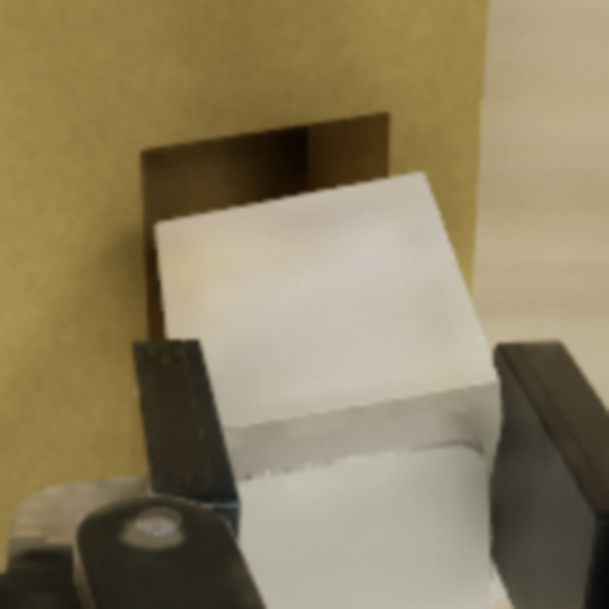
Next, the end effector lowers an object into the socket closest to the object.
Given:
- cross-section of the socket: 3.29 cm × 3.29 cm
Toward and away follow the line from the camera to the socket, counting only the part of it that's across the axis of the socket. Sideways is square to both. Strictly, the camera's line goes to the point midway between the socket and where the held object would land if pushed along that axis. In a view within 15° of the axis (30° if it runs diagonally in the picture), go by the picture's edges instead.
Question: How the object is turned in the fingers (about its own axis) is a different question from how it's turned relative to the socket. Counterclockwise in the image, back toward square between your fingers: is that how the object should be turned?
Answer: No
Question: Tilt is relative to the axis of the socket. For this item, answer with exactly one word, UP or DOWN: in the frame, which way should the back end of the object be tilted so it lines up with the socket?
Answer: UP
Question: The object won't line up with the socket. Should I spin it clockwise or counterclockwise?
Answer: Spin it 11° clockwise.
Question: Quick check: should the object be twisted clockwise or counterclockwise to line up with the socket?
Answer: clockwise
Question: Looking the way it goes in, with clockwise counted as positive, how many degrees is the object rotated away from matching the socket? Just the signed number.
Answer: -11
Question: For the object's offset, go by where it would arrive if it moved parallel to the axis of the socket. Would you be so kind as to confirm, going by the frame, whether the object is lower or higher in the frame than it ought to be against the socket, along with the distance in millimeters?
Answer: Lower, 1.3 mm
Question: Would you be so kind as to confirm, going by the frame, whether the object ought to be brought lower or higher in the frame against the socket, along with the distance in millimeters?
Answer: Higher, 1.3 mm
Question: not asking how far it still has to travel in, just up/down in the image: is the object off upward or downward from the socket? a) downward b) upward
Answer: a
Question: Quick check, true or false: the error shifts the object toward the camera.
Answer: False
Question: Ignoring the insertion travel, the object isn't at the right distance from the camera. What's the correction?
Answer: Bring it closer to the camera.
